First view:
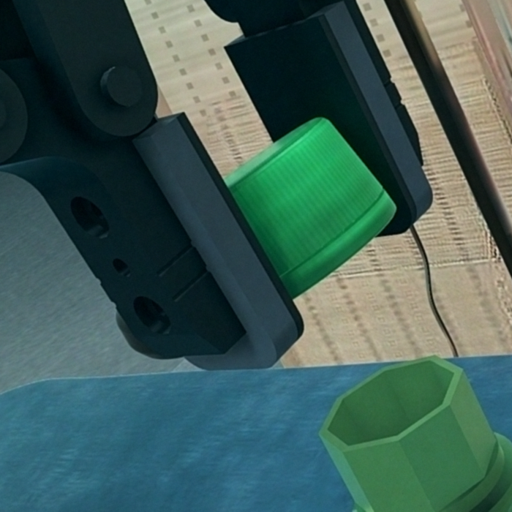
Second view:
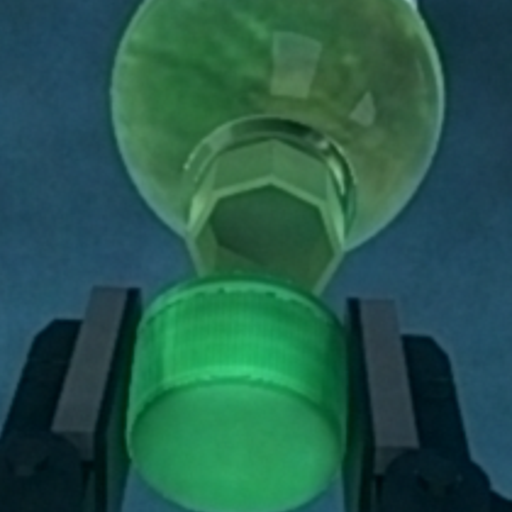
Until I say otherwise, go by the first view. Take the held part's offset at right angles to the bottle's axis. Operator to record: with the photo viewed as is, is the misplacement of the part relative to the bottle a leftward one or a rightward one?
Leftward

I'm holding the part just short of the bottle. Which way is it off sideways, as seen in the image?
Left.

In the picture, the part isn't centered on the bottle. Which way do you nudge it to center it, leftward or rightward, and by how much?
Rightward, 1 mm

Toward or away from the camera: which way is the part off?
Away from the camera

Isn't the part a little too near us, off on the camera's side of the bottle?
No

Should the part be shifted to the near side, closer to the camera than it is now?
Yes

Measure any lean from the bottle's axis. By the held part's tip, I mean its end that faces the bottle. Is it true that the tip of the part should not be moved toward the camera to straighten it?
Yes

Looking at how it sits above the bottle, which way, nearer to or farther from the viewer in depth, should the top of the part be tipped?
Toward the viewer

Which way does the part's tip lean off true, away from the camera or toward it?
Toward

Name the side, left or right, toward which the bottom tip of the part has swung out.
right

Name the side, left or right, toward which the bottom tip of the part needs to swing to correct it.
left
